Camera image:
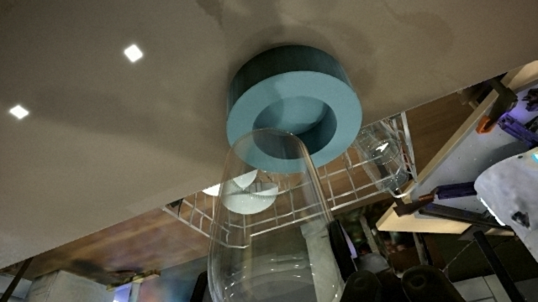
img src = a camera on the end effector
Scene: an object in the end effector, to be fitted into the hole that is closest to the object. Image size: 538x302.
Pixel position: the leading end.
(268, 164)
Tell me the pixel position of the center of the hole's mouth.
(294, 130)
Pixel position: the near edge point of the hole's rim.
(290, 96)
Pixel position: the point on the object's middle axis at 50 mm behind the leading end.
(271, 208)
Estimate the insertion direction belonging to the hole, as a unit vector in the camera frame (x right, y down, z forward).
[-0.08, -0.72, 0.69]
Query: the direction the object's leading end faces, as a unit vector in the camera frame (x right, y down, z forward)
[-0.05, -0.53, 0.85]
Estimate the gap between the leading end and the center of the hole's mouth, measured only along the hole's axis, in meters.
0.032 m
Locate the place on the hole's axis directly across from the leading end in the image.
(300, 158)
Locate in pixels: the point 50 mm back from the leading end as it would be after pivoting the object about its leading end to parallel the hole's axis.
(274, 221)
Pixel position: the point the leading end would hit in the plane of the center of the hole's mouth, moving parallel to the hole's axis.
(265, 136)
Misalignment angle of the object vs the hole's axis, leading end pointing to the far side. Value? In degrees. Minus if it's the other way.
15
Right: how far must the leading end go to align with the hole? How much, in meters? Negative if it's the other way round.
0.025
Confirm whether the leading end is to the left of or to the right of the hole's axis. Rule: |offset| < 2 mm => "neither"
Left
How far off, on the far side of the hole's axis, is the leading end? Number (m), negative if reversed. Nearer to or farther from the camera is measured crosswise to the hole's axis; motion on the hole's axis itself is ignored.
0.001
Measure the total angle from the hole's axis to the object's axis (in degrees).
15 degrees
